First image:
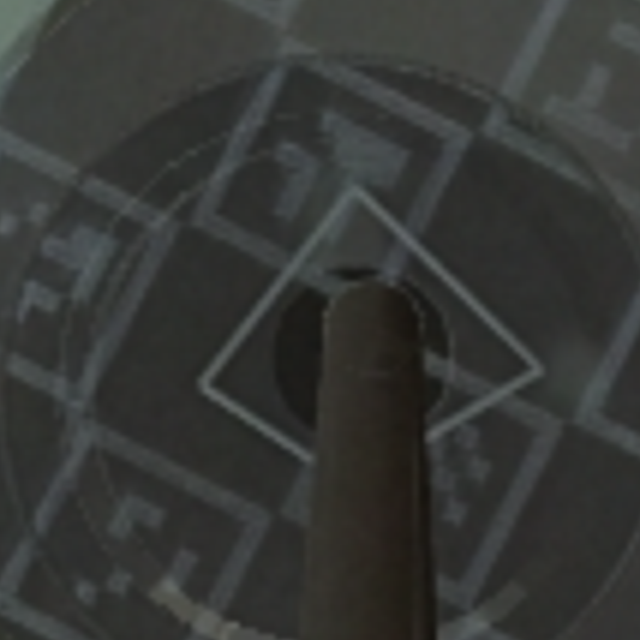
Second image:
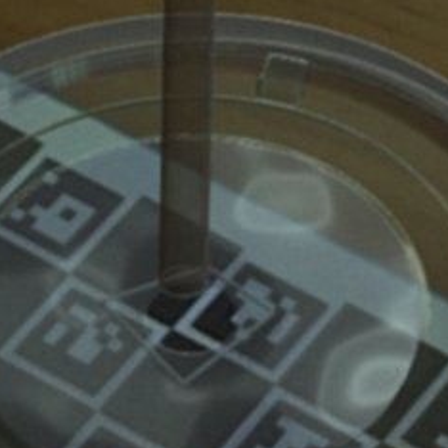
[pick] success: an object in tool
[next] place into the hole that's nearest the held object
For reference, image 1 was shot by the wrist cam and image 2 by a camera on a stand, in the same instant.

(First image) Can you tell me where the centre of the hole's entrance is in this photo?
[378, 338]
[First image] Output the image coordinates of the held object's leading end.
[373, 327]
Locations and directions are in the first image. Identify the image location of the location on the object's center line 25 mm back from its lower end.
[371, 411]
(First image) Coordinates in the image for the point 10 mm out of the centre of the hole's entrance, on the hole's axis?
[377, 334]
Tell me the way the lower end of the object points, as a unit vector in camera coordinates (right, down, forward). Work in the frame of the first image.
[-0.03, -0.17, 0.99]
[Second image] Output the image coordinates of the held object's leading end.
[183, 282]
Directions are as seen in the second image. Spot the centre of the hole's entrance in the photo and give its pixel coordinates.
[181, 320]
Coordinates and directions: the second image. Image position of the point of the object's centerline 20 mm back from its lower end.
[186, 148]
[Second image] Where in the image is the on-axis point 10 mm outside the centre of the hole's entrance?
[181, 266]
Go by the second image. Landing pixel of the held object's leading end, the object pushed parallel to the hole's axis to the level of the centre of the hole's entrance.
[183, 323]
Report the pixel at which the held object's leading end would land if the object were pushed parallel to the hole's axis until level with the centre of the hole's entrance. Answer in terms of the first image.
[373, 330]
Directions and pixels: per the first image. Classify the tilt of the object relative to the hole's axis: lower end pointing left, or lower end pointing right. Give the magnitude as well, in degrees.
0°
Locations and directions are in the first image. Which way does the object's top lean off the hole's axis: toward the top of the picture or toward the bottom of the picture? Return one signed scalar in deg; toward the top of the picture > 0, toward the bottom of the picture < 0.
-12
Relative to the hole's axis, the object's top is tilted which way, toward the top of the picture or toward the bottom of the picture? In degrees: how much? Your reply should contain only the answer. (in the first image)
12° down
